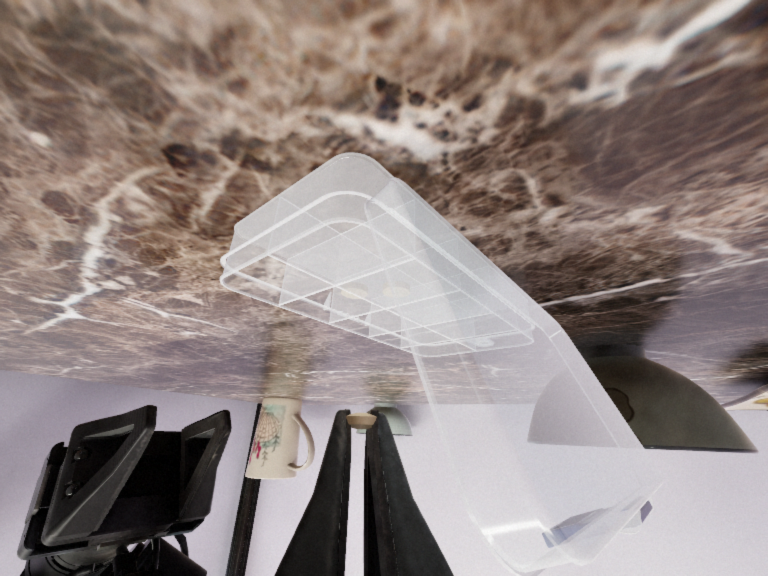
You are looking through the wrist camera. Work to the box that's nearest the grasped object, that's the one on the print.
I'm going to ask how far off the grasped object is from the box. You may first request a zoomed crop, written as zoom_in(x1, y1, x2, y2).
zoom_in(250, 280, 440, 470)
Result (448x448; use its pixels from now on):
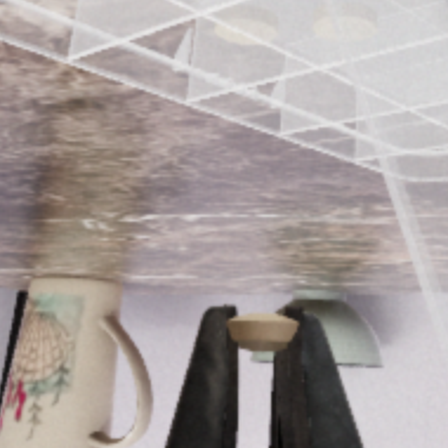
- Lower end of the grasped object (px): (262, 312)
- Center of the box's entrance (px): (297, 105)
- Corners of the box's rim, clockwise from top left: (189, 102), (319, 69), (405, 109), (280, 133)
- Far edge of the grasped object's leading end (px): (263, 314)
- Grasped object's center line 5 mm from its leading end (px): (261, 346)
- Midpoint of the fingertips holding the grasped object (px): (258, 330)
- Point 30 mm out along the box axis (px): (288, 281)
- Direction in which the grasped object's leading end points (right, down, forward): [0.02, -0.92, 0.40]
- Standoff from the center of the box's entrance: 35.1 mm
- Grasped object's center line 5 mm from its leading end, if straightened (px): (260, 346)
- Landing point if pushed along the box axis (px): (276, 100)
